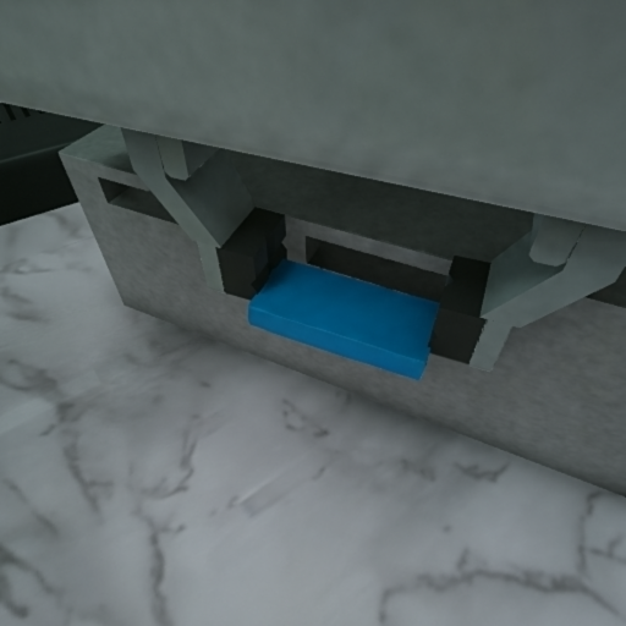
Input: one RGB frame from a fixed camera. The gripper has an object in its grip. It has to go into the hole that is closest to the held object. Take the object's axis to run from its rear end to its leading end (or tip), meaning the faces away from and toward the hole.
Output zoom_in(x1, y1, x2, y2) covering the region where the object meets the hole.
zoom_in(180, 110, 550, 480)
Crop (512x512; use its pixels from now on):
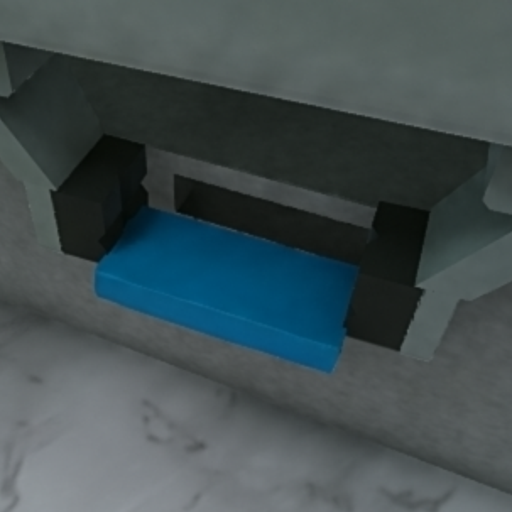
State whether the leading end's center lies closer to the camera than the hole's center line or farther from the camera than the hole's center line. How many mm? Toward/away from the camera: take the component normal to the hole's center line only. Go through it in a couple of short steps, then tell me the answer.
Leading end at x=245, y=247, hole at x=278, y=223
Gap along the axis ≈ 12.9 mm
Pushed straight in, it lands at x=269, y=207
Its miss has a component of 10.4 px closer to the camera
Scale that way ≈ 3.7 px/mm
Offset = 10.4 / 3.7 = 2.8 mm
Final answer: 2.8 mm closer
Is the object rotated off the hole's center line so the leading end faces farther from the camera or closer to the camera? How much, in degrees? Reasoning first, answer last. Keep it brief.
Leading end at x=245, y=247
10 mm back along its center line: x=228, y=283
If it were straight, that would be at x=224, y=283
The difference has a component of 1.5 px closer to the camera
At about 3.63 px/mm, that's 1.5 / 3.63 = 0.4 mm
Its rear end leans asin(0.4 / 10) = 2° that way, so its leading end points farther from the camera
Final answer: 2 degrees farther
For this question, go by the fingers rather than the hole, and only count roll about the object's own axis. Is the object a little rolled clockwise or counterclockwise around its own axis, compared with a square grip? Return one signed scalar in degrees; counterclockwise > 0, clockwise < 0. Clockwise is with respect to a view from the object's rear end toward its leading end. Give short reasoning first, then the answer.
Across its leading end, its midline runs from x=140, y=217 to x=360, y=281
Square in the fingers, that would run from x=140, y=219 to x=361, y=279
So it's rolled about 2° clockwise
Final answer: -2
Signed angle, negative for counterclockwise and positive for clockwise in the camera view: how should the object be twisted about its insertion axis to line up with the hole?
-2°
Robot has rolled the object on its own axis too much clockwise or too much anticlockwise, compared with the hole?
clockwise
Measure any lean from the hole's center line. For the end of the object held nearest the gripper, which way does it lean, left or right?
right
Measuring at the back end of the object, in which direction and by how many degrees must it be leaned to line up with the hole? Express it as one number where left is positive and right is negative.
+3°
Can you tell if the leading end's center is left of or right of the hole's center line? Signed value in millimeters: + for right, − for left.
-3.1
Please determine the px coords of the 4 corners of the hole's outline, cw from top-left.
x=173, y=173, x=400, y=237, x=388, y=276, x=174, y=211
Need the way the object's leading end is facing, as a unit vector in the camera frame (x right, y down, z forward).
[0.37, -0.66, 0.65]
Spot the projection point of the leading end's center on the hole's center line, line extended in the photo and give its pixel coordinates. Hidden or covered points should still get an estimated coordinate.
x=254, y=264
